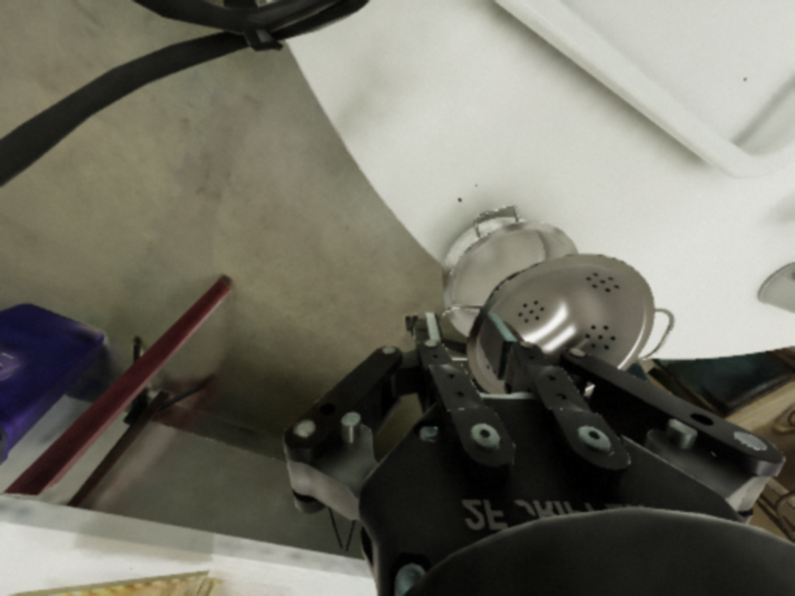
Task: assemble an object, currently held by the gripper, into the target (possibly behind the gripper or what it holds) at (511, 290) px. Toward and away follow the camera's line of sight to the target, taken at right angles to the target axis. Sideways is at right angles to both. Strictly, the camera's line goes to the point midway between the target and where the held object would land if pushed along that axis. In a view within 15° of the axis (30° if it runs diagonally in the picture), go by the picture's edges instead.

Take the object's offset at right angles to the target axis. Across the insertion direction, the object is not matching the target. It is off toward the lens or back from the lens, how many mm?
Back from the lens, 4.1 mm.
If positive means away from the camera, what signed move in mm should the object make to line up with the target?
-4.1 mm
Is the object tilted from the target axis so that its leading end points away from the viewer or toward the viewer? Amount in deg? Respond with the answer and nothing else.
6° away
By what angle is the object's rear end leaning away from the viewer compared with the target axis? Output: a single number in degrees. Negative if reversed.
-6
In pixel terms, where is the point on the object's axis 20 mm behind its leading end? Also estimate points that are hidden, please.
(540, 322)
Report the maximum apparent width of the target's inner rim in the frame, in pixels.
131
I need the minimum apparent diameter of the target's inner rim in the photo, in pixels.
98
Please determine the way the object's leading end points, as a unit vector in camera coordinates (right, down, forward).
[-0.01, -0.44, 0.90]
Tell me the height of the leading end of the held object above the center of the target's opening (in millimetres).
18.4
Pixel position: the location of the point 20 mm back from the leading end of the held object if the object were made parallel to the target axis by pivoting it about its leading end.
(542, 323)
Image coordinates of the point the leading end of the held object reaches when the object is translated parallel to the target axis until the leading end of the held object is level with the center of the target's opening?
(514, 293)
